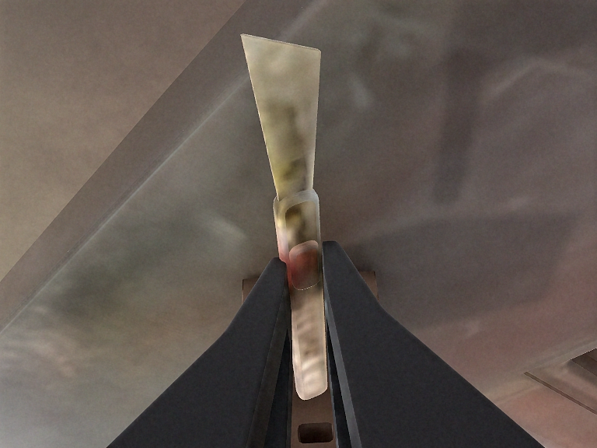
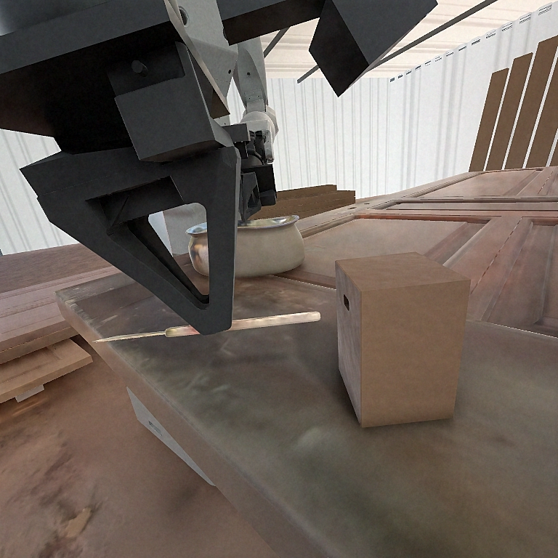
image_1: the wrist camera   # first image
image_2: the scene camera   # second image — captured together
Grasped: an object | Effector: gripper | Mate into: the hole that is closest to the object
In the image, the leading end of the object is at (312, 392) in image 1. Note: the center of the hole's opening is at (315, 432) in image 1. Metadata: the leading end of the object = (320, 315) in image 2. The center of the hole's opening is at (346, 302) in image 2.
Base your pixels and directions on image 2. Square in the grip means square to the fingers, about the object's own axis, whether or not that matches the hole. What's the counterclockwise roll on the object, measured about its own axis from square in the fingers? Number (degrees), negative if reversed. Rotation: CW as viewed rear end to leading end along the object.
22
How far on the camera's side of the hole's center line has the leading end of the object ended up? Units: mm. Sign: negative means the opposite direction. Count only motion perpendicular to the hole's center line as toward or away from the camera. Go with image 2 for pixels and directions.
-2
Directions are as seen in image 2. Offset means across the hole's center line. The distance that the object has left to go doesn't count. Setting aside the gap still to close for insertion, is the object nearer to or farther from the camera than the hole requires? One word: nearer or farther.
farther
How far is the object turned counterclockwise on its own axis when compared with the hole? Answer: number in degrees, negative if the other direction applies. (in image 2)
21
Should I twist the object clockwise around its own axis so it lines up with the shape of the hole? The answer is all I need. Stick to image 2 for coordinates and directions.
Yes
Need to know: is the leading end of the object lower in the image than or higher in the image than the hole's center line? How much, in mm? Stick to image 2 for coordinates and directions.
Lower, 5 mm
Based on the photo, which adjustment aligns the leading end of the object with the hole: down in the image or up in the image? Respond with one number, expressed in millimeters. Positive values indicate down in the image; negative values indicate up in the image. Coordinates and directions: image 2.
-5
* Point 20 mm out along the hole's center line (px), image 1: (312, 399)
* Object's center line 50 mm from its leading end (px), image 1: (302, 278)
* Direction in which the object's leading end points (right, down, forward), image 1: [0.06, 0.67, 0.74]
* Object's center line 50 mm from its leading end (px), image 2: (218, 326)
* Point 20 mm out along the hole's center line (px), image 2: (305, 306)
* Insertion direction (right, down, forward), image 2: [0.99, -0.11, 0.00]
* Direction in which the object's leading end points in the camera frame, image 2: [0.99, -0.11, 0.00]
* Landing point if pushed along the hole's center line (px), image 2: (346, 312)
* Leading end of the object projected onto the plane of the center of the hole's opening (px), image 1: (314, 414)
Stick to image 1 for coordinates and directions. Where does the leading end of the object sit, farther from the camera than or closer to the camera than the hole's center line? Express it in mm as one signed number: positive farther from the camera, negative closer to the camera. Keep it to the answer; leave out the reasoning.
6
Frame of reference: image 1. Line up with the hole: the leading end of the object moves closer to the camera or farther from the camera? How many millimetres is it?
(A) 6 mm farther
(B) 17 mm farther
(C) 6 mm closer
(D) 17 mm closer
C
